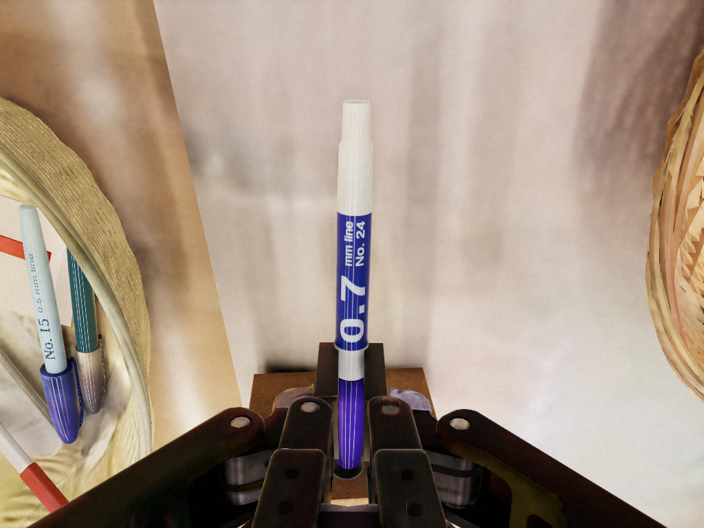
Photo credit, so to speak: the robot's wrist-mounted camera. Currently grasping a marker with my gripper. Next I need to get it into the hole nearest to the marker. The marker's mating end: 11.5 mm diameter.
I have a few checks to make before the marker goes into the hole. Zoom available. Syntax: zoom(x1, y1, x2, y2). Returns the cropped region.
zoom(290, 390, 410, 510)
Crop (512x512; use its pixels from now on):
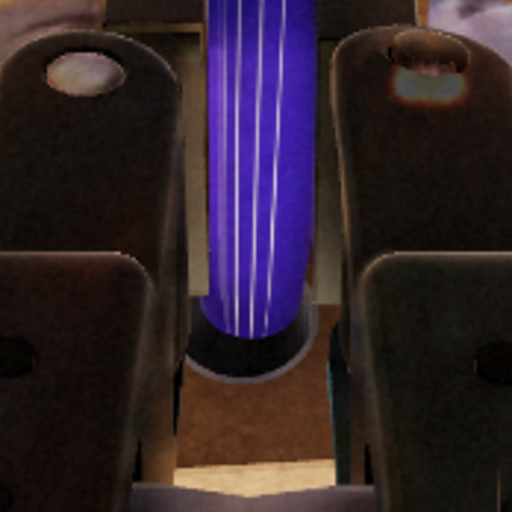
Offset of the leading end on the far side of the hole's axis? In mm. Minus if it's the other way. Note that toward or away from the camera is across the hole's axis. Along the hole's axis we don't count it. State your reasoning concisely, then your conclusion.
Leading end at (250, 297), hole at (241, 315)
Gap along the axis ≈ 1.5 mm
Pushed straight in, it lands at (250, 307)
Its miss has a component of 7.6 px farther from the camera
Scale that way ≈ 9.22 px/mm
Offset = 7.6 / 9.22 = 0.8 mm
Final answer: 0.8
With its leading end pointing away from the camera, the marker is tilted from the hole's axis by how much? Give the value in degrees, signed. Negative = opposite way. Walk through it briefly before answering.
Leading end at (250, 297)
30 mm back along its center line: (256, 45)
If it were straight, that would be at (253, 69)
The difference has a component of 25.7 px farther from the camera
At about 8.74 px/mm, that's 25.7 / 8.74 = 2.9 mm
Its rear end leans asin(2.9 / 30) = 6° that way, so its leading end points closer to the camera
Final answer: -6
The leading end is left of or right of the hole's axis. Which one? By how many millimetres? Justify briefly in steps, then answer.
Leading end at (250, 297), hole at (241, 315)
Gap along the axis ≈ 1.5 mm
Pushed straight in, it lands at (250, 307)
Its miss has a component of 8.4 px right
Scale that way ≈ 10.73 px/mm
Offset = 8.4 / 10.73 = 0.8 mm
Final answer: 0.8 mm right
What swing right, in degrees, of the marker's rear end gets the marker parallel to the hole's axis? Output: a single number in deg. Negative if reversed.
-1
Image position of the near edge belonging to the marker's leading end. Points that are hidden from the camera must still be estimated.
(250, 339)
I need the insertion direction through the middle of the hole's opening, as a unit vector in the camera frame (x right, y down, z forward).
[-0.01, 0.86, 0.51]
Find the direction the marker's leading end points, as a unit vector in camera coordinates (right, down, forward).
[-0.02, 0.91, 0.42]
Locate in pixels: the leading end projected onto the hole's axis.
(242, 305)
